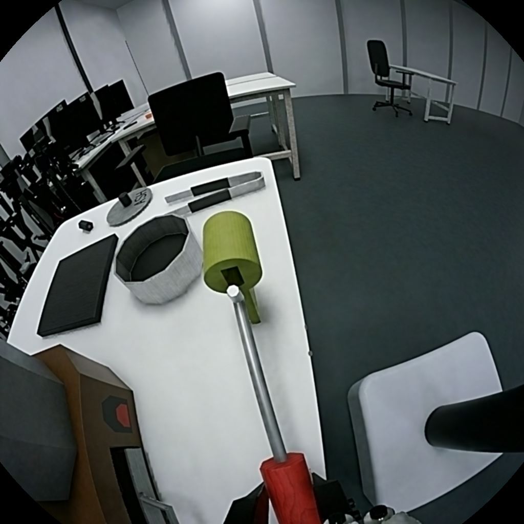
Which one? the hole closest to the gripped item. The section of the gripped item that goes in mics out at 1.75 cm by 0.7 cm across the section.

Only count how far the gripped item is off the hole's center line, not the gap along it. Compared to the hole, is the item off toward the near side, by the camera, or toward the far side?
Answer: Toward the near side, 2.9 mm.
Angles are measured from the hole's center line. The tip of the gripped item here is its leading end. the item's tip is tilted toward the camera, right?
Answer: yes
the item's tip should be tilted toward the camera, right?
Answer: no
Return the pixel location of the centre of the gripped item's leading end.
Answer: (235, 291)
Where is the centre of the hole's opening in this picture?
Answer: (233, 277)
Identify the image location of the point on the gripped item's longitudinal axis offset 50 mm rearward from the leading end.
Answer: (255, 373)
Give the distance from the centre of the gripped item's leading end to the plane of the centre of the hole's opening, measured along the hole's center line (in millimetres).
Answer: 12.0 mm
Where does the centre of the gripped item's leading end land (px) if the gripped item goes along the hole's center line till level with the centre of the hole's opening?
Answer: (232, 275)
